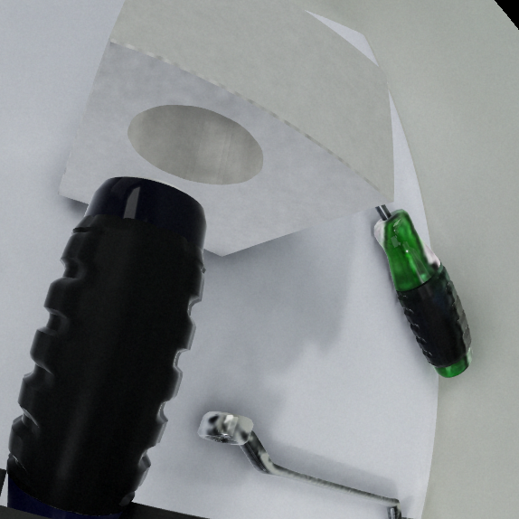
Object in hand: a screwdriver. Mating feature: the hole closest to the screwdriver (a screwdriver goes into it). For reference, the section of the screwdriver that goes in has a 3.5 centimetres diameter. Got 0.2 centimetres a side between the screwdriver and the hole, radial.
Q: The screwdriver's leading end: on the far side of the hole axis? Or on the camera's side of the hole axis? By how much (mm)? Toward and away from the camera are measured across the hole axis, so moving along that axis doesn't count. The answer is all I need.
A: Camera's side, 11.3 mm
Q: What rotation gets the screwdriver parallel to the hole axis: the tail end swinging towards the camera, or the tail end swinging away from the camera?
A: Towards
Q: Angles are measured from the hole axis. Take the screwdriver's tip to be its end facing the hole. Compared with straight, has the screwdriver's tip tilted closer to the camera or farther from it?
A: Closer to the camera.
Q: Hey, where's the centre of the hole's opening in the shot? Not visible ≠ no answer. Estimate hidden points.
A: (194, 149)
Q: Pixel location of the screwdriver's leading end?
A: (155, 189)
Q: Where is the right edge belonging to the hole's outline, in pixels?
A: (260, 171)
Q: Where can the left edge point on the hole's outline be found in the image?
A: (127, 132)
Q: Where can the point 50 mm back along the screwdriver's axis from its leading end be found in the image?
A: (97, 392)
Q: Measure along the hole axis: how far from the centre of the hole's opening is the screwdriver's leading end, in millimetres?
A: 22.0 mm
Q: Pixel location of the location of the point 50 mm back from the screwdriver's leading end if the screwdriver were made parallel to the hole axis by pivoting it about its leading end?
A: (96, 394)
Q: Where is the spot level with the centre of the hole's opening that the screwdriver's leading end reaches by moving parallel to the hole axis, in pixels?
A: (174, 120)
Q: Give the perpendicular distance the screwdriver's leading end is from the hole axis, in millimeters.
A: 13.4 mm
